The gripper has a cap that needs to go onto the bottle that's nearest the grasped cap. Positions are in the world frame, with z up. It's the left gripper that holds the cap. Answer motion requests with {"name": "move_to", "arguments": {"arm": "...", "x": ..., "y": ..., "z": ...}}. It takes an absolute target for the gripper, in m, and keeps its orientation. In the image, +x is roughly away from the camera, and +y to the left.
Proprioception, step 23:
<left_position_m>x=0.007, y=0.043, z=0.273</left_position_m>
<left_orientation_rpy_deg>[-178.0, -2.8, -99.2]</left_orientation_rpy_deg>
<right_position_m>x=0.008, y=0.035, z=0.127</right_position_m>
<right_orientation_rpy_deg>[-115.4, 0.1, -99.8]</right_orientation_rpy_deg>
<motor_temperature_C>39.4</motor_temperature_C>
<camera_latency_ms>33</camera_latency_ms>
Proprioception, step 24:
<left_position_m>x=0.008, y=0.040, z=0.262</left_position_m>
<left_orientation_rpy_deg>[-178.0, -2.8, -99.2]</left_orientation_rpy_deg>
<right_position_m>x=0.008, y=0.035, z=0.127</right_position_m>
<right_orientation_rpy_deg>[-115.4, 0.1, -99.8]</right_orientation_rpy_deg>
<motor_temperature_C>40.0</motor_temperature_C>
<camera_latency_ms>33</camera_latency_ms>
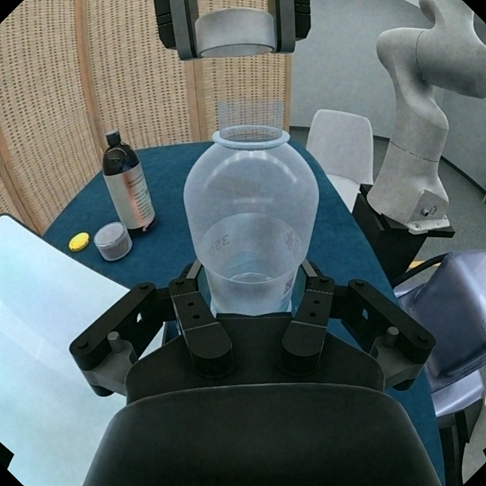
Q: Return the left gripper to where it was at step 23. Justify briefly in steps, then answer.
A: Now at x=0.008, y=0.040, z=0.262
Move by x=-0.001, y=0.003, z=0.011
x: 0.008 - 0.001 = 0.007
y: 0.040 + 0.003 = 0.043
z: 0.262 + 0.011 = 0.273
=> {"name": "move_to", "arguments": {"arm": "left", "x": 0.007, "y": 0.043, "z": 0.273}}
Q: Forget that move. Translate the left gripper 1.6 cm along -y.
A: {"name": "move_to", "arguments": {"arm": "left", "x": 0.008, "y": 0.024, "z": 0.262}}
